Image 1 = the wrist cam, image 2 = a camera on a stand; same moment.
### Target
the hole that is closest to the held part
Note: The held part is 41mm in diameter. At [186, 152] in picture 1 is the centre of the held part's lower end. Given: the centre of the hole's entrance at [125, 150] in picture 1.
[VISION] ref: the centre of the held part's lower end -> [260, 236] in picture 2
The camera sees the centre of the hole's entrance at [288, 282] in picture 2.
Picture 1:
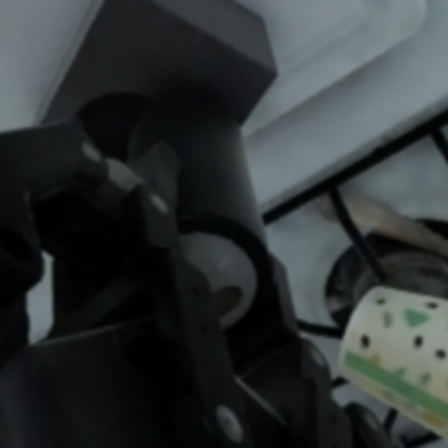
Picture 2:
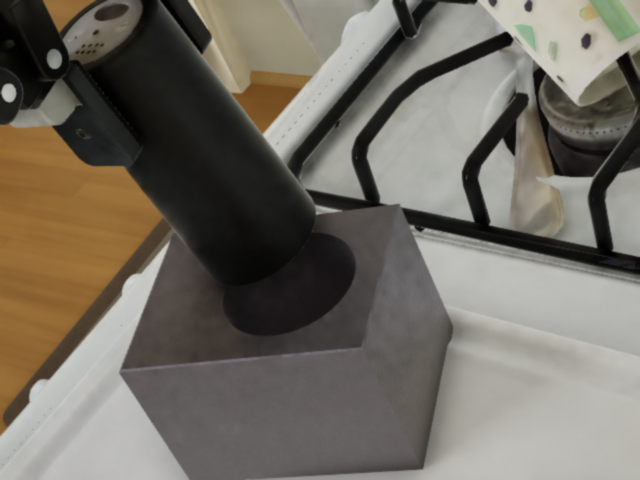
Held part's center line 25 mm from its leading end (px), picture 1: [187, 179]
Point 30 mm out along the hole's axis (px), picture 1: [119, 194]
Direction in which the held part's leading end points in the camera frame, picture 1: [0.03, -0.48, 0.88]
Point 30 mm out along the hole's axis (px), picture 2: [252, 213]
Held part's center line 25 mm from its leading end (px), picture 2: [220, 185]
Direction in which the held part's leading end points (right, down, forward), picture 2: [0.48, 0.64, 0.61]
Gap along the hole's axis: 4.2 mm
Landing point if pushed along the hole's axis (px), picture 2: [265, 246]
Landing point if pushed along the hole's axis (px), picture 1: [186, 146]
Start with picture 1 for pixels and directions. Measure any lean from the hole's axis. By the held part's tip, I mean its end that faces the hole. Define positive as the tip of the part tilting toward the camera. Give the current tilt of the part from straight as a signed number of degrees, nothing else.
-8
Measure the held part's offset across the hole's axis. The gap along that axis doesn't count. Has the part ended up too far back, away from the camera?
No
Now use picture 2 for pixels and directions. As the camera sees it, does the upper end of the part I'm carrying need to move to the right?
Yes
